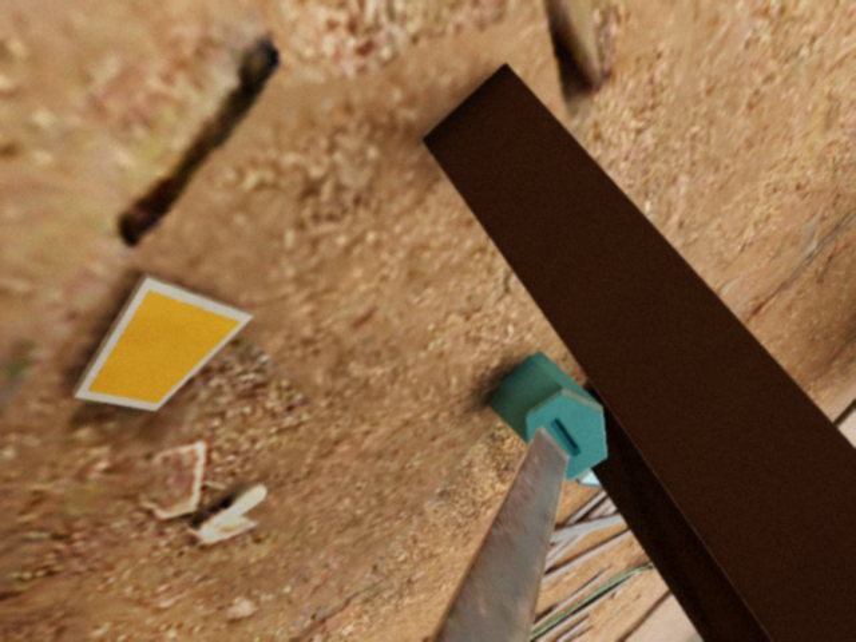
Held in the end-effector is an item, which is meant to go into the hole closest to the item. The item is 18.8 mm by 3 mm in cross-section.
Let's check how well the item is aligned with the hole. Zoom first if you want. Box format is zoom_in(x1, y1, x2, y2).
zoom_in(490, 330, 630, 470)
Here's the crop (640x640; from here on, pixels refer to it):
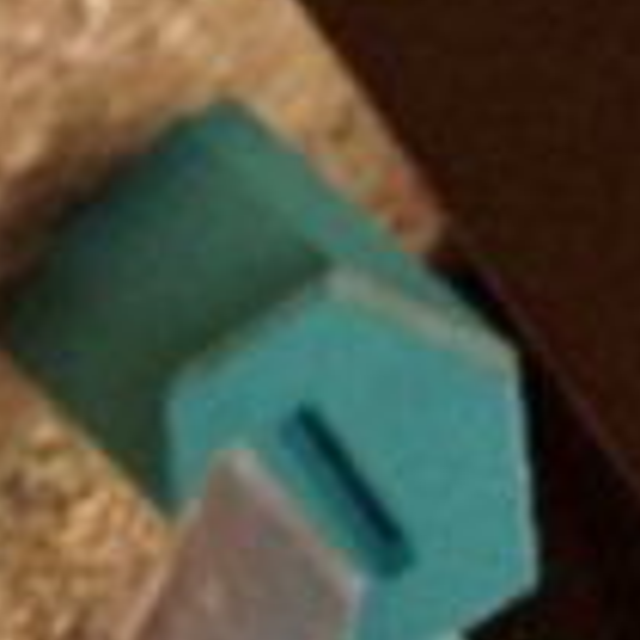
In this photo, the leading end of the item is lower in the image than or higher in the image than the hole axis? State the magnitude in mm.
3.0 mm higher
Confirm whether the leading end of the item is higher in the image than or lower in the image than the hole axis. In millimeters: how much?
3.0 mm higher
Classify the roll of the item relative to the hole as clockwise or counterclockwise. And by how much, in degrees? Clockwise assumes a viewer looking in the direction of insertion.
7° counterclockwise
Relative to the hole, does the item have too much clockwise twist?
No.
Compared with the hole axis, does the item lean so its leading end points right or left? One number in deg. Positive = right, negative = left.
+1
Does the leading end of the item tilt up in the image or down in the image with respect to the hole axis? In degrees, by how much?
1° down
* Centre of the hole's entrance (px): (346, 492)
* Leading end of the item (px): (290, 516)
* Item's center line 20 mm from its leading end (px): (275, 559)
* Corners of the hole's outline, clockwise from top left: (272, 425), (309, 401), (421, 560), (384, 583)
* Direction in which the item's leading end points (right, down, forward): [0.25, -0.03, 0.97]
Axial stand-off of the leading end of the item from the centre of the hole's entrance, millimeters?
Hard to tell when looking along the axis: probably 8 to 44 mm. A side view would help.
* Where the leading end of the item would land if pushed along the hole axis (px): (305, 462)
